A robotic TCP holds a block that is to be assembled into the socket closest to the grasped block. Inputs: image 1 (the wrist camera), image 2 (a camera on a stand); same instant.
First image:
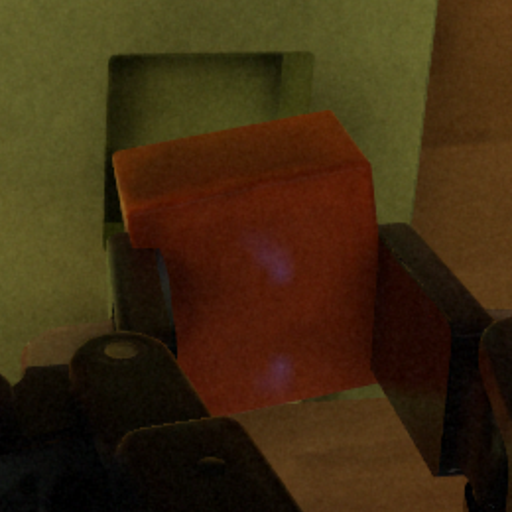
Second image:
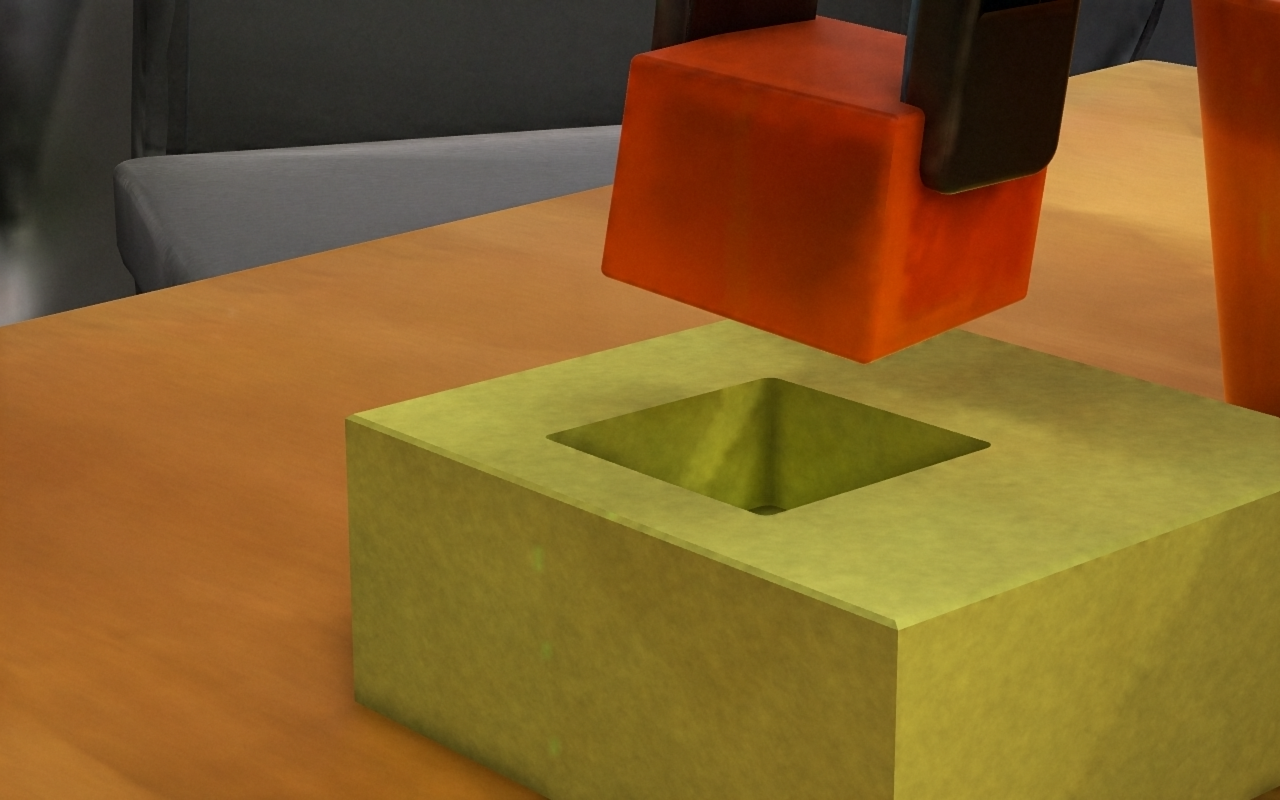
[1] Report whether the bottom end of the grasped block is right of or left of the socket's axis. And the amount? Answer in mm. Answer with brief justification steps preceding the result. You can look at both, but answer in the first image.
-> Leading end at [236, 228], socket at [207, 154]
Gap along the axis ≈ 16.7 mm
Pushed straight in, it lands at [210, 198]
Its miss has a component of 4.7 px right
Scale that way ≈ 5.26 px/mm
Offset = 4.7 / 5.26 = 0.9 mm
=> 0.9 mm right
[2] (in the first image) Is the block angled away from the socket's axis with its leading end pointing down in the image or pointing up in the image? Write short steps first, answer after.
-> Leading end at [236, 228]
20 mm back along its center line: [256, 277]
If it were straight, that would be at [272, 272]
The difference has a component of 4.2 px down in the image
At about 6.02 px/mm, that's 4.2 / 6.02 = 0.7 mm
Its rear end leans asin(0.7 / 20) = 2° that way, so its leading end points up in the image
=> Up
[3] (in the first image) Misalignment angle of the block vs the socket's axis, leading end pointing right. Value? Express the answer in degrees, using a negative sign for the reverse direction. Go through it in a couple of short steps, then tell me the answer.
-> Leading end at [236, 228]
20 mm back along its center line: [256, 277]
If it were straight, that would be at [272, 272]
The difference has a component of 15.3 px left
At about 6.25 px/mm, that's 15.3 / 6.25 = 2.4 mm
Its rear end leans asin(2.4 / 20) = 7° that way, so its leading end points right
=> +7
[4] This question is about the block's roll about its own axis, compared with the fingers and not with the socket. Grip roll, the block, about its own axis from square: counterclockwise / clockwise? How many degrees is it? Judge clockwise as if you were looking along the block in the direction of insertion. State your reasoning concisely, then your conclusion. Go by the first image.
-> Across its leading end, its midline runs from [128, 249] to [343, 208]
Square in the fingers, that would run from [126, 232] to [344, 224]
So it's rolled about 9° counterclockwise
=> 9° counterclockwise
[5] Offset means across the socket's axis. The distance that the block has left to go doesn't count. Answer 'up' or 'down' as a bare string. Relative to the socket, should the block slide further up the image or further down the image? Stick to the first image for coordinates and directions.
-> up
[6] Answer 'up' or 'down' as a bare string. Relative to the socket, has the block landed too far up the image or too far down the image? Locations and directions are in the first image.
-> down
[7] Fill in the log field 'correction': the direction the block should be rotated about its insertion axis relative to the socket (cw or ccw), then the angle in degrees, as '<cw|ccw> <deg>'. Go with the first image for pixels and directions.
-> cw 12
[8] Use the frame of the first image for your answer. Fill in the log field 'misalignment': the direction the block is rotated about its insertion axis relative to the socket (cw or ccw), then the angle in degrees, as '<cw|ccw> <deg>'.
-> ccw 12
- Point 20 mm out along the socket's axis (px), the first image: [238, 187]
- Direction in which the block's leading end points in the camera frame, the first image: [-0.04, -0.35, 0.94]
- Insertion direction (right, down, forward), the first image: [-0.16, -0.31, 0.94]
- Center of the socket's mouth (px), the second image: [767, 440]
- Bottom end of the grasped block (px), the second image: [815, 289]
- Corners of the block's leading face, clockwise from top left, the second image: [596, 276], [770, 218], [1029, 301], [866, 369]
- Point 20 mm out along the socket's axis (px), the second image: [769, 276]
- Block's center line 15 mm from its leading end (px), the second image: [831, 167]
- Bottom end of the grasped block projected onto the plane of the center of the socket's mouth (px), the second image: [813, 423]
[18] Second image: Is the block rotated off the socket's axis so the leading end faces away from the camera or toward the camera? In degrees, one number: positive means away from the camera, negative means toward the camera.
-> +3
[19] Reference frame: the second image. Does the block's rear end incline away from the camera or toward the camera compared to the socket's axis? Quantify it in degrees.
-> 3° toward
